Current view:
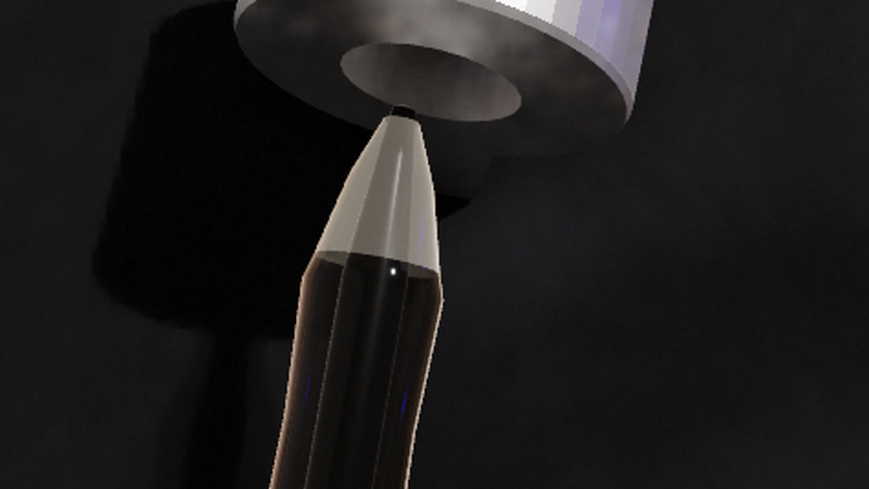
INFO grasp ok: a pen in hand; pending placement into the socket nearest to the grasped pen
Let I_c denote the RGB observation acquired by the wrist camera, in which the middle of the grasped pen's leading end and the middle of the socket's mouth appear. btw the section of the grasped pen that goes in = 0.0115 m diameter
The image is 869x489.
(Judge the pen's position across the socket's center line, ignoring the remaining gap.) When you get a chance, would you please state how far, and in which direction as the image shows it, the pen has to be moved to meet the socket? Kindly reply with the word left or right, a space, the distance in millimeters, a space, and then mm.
right 1.8 mm
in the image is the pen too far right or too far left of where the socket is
too far left
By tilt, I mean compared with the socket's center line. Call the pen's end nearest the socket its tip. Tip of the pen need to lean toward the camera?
No
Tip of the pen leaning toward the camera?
Yes
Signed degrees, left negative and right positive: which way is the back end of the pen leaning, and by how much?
+2.9°
